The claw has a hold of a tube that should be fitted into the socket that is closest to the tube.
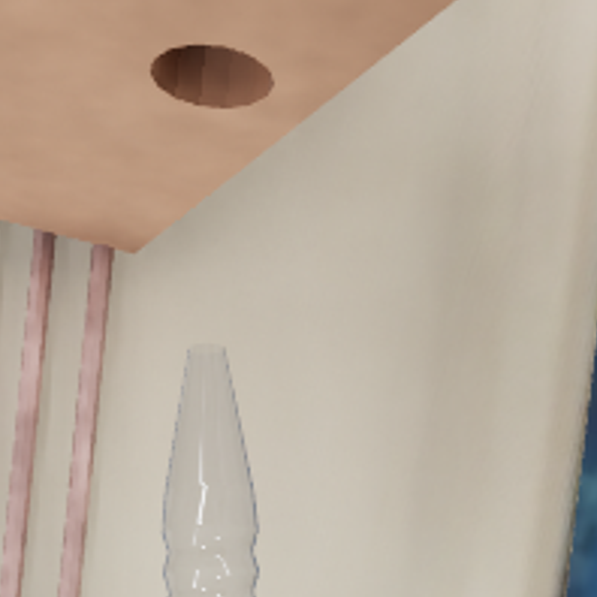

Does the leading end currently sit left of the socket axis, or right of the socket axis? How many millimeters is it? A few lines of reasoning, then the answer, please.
Leading end at x=206, y=348, socket at x=212, y=78
Gap along the axis ≈ 24.4 mm
Pushed straight in, it lands at x=230, y=100
Its miss has a component of 20.9 px right
Scale that way ≈ 10.38 px/mm
Offset = 20.9 / 10.38 = 2.0 mm
Answer: right, 2.0 mm
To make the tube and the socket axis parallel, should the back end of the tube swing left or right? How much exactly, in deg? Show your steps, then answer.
Leading end at x=206, y=348
20 mm back along its center line: x=210, y=551
If it were straight, that would be at x=186, y=551
The difference has a component of 23.6 px right
At about 10.17 px/mm, that's 23.6 / 10.17 = 2.3 mm
Its back end leans asin(2.3 / 20) = 7° that way, so its leading end points left
Answer: left, 7°
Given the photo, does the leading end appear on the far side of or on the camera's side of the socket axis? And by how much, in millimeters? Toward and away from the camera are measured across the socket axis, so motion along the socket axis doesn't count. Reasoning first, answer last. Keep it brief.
Leading end at x=206, y=348, socket at x=212, y=78
Gap along the axis ≈ 24.4 mm
Pushed straight in, it lands at x=230, y=100
Its miss has a component of 19.9 px away from the camera
Scale that way ≈ 5.09 px/mm
Offset = 19.9 / 5.09 = 3.9 mm
Answer: far side, 3.9 mm
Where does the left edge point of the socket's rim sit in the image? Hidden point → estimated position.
x=149, y=70
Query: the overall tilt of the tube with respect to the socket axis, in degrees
7°
